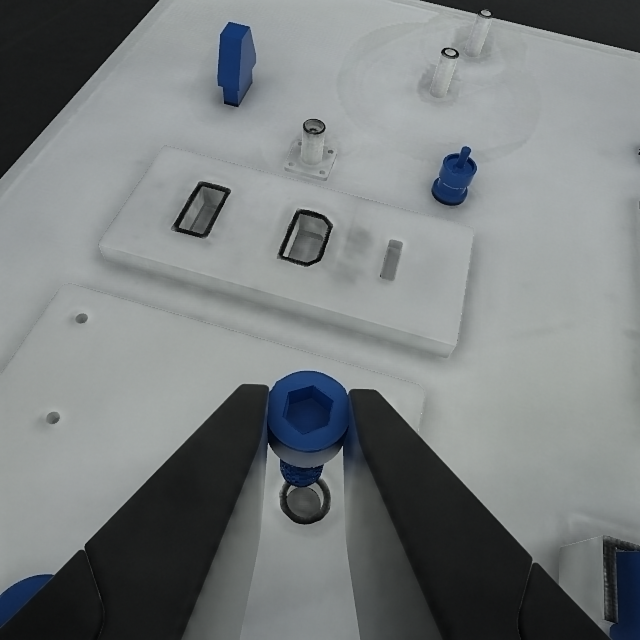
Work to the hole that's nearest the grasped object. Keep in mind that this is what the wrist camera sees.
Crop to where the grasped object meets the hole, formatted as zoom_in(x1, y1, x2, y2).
zoom_in(220, 390, 400, 570)
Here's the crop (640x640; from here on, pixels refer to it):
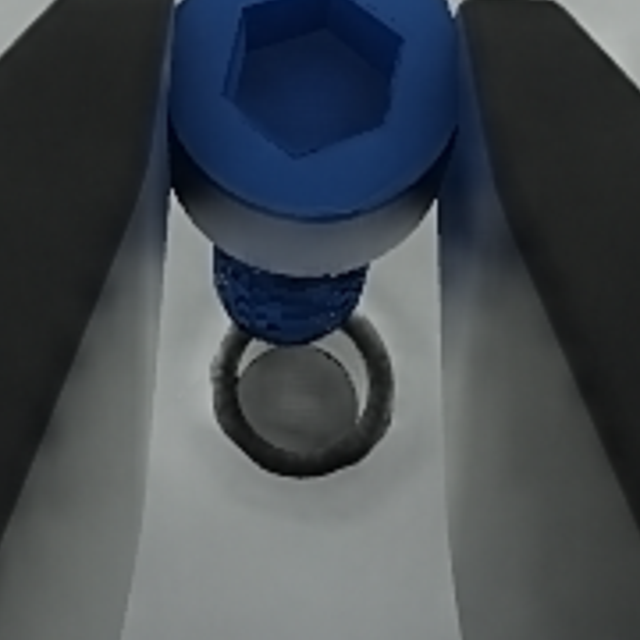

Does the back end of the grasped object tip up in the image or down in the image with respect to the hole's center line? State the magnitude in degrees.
up, 1 deg

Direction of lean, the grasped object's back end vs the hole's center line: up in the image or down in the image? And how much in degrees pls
up, 1 deg

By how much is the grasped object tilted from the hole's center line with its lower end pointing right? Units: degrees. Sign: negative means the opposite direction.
1

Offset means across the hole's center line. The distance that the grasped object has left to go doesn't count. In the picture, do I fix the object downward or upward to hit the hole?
Fix it upward in the picture.

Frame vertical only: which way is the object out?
Toward the bottom
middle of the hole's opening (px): [302, 382]
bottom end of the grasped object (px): [289, 271]
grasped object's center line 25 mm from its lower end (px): [311, 92]
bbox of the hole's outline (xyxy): [236, 314, 368, 452]
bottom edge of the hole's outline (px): [301, 453]
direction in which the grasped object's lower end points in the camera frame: [-0.07, 0.54, 0.84]
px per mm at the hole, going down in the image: 14.9

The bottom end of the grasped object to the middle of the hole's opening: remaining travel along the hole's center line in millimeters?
Hard to tell when looking along the axis: probably 31 to 45 mm. A look from the side would help.
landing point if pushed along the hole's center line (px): [260, 407]
